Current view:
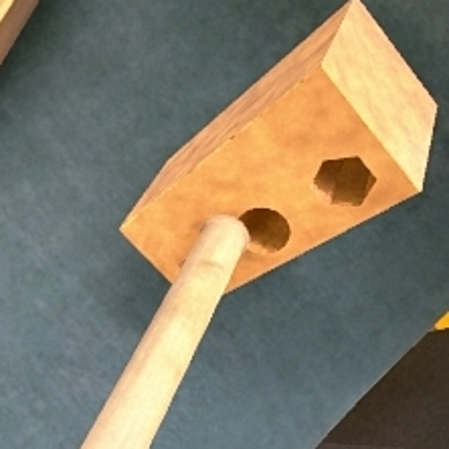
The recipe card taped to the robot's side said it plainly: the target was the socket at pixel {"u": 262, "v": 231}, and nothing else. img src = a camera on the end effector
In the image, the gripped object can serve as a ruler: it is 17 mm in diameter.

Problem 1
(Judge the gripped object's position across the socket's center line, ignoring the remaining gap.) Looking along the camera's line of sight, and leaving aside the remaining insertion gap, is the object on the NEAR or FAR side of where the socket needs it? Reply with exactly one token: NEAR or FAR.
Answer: FAR
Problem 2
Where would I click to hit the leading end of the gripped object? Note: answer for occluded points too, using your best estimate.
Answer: [224, 236]
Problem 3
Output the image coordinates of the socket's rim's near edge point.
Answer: [273, 209]
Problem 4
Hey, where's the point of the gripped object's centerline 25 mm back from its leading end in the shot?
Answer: [200, 282]
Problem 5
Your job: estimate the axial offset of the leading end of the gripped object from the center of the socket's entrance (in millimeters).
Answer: 2
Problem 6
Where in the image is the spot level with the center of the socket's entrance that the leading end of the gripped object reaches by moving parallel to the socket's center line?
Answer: [225, 233]
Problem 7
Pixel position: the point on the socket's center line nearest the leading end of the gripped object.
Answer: [260, 234]
